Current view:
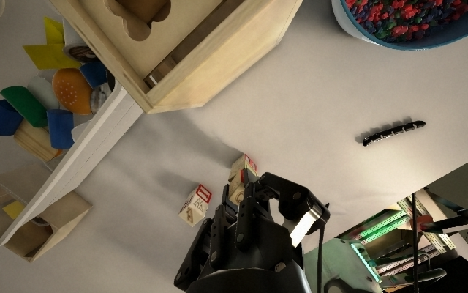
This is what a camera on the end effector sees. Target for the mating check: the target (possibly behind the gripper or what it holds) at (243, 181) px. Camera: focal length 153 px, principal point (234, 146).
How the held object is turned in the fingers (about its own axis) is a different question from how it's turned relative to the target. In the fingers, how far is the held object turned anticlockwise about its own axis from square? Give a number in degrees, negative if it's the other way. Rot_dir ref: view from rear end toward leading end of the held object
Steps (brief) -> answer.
Across its leading end, its midline runs from (234, 177) to (252, 187)
Square in the fingers, that would run from (235, 175) to (250, 189)
So it's rolled about 14° anticlockwise
Final answer: 14

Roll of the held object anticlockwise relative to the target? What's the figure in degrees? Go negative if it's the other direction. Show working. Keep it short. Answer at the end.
Across its leading end, its midline runs from (234, 177) to (252, 187)
Matched to the target, that would run from (236, 175) to (250, 189)
So it's rolled about 15° anticlockwise
Final answer: 15

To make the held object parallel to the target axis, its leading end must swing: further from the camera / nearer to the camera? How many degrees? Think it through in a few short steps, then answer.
Leading end at (243, 182)
10 mm back along its center line: (243, 186)
If it were straight, that would be at (243, 186)
The difference has a component of 0.4 px further from the camera
At about 0.68 px/mm, that's 0.4 / 0.68 = 0.6 mm
Its rear end leans asin(0.6 / 10) = 3° that way, so its leading end points nearer to the camera
Final answer: 3° further

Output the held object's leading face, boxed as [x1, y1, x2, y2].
[228, 168, 258, 195]

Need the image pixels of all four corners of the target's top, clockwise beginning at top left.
(227, 180), (244, 167), (259, 183), (241, 195)

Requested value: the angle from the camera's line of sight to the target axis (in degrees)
30

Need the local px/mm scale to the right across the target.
0.7

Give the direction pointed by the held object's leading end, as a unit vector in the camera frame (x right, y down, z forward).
[0.01, -0.34, 0.94]

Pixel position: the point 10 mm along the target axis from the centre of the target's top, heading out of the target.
(243, 185)

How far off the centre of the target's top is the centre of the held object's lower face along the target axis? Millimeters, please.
Unclear from this far: probably 0 to 13 mm. A closer look would settle it.

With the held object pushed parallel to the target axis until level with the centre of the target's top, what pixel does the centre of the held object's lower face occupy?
(243, 181)

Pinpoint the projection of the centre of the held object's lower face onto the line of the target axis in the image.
(243, 182)
